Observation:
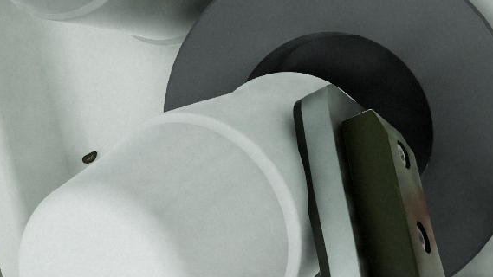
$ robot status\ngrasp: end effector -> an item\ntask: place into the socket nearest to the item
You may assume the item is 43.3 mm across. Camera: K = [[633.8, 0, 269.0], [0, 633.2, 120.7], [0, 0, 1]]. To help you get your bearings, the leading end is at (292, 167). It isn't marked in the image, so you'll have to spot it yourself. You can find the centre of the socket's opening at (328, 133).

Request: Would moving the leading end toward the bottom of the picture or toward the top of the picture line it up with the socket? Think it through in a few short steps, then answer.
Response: Leading end at (292, 167), socket at (328, 133)
Gap along the axis ≈ 5.0 mm
Pushed straight in, it lands at (298, 164)
Its miss has a component of 31.7 px toward the bottom of the picture
Scale that way ≈ 4.29 px/mm
Offset = 31.7 / 4.29 = 7.4 mm
=> Up
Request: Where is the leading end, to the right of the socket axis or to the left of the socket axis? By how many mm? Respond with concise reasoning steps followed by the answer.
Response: Leading end at (292, 167), socket at (328, 133)
Gap along the axis ≈ 5.0 mm
Pushed straight in, it lands at (298, 164)
Its miss has a component of 30.5 px to the left
Scale that way ≈ 4.25 px/mm
Offset = 30.5 / 4.25 = 7.2 mm
=> Left, 7.2 mm
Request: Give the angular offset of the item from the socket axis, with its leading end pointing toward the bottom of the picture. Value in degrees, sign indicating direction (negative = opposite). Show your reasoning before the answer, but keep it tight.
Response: Leading end at (292, 167)
50 mm back along its center line: (170, 241)
If it were straight, that would be at (210, 220)
The difference has a component of 25.3 px toward the bottom of the picture
At about 6.43 px/mm, that's 25.3 / 6.43 = 3.9 mm
Its rear end leans asin(3.9 / 50) = 4° that way, so its leading end points toward the top of the picture
=> -4
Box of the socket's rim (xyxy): [233, 31, 433, 232]
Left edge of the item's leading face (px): (208, 160)
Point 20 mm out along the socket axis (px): (309, 144)
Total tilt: 9°
